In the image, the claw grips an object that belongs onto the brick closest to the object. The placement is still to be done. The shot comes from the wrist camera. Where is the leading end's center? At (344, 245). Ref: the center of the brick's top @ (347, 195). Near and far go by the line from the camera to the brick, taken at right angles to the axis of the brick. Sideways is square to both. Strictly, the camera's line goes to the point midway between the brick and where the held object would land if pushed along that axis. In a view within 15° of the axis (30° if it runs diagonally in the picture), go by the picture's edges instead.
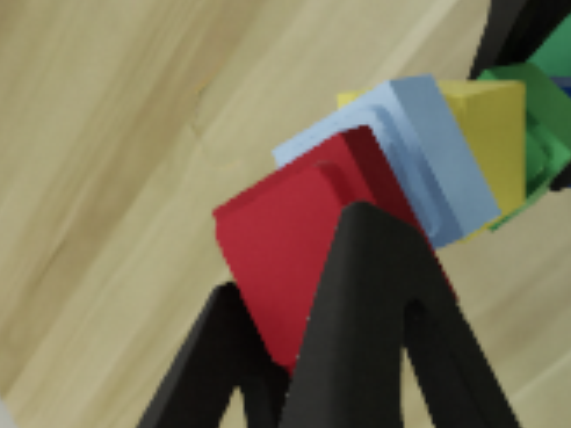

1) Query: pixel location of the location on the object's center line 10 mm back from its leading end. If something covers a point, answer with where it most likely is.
(311, 262)
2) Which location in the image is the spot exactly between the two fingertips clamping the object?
(310, 255)
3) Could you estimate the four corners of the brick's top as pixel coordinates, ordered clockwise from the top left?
(270, 160), (370, 100), (436, 236), (326, 284)
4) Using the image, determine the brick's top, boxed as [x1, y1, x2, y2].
[270, 100, 436, 284]
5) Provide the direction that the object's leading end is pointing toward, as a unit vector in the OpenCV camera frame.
[0.54, -0.14, 0.83]
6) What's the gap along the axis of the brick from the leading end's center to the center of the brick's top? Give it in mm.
10 mm
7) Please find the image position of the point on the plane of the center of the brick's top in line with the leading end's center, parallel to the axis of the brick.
(374, 231)
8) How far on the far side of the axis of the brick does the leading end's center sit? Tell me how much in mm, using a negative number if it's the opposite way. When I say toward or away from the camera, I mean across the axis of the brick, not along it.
-3
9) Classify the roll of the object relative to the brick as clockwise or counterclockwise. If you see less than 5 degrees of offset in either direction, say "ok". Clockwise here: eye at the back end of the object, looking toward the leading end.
ok
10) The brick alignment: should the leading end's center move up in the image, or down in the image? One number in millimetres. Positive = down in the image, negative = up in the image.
-8
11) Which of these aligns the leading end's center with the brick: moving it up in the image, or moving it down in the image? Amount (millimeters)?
8 mm up
